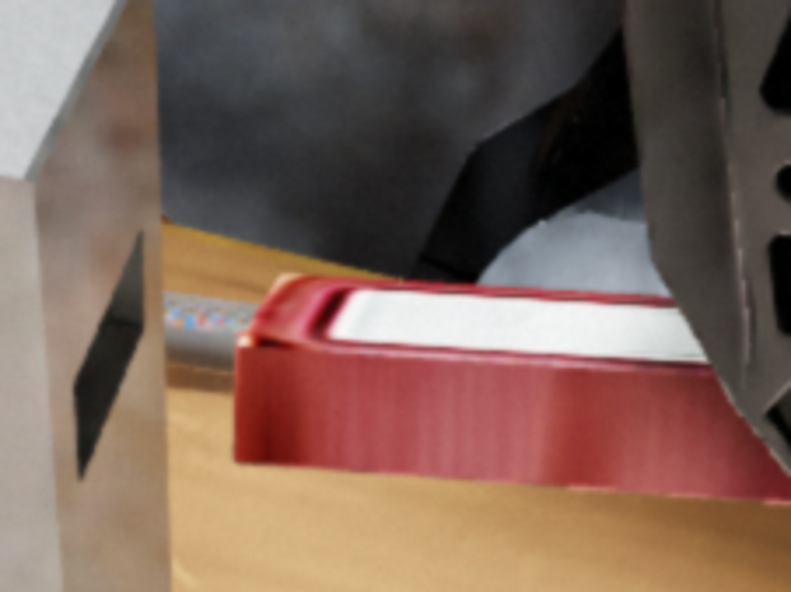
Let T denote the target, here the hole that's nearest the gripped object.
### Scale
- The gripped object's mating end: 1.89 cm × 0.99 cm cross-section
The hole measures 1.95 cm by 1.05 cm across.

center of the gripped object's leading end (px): x=247, y=364
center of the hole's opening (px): x=111, y=353
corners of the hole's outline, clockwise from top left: x=142, y=226, x=145, y=325, x=79, y=487, x=72, y=385
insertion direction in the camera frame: [-0.99, -0.14, 0.08]
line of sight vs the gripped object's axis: 77 degrees
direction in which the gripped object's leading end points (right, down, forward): [-0.99, -0.06, 0.14]
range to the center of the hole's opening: 18.1 cm
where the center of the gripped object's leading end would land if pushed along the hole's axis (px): x=113, y=344
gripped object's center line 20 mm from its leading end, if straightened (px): x=499, y=401
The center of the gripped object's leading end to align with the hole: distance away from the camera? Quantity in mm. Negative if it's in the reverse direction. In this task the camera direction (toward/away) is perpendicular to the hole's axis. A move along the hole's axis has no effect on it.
-0.2
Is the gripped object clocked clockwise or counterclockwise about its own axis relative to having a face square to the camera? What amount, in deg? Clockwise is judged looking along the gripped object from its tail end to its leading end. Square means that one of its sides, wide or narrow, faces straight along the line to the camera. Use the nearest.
19 degrees counterclockwise
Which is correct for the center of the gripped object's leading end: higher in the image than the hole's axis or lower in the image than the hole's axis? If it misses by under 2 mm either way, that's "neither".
neither
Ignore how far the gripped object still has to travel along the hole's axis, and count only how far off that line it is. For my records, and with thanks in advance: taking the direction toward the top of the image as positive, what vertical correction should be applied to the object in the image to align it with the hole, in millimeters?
-0.7 mm
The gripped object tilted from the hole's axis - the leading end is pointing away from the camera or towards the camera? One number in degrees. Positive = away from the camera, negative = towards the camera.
4
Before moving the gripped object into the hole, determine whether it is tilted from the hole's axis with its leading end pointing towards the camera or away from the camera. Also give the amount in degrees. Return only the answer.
4 degrees away
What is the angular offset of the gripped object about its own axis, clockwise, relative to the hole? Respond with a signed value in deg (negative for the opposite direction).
23
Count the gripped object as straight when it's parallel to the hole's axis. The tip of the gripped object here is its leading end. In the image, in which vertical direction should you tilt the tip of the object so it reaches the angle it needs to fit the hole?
Up
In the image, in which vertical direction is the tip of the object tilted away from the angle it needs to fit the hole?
Down
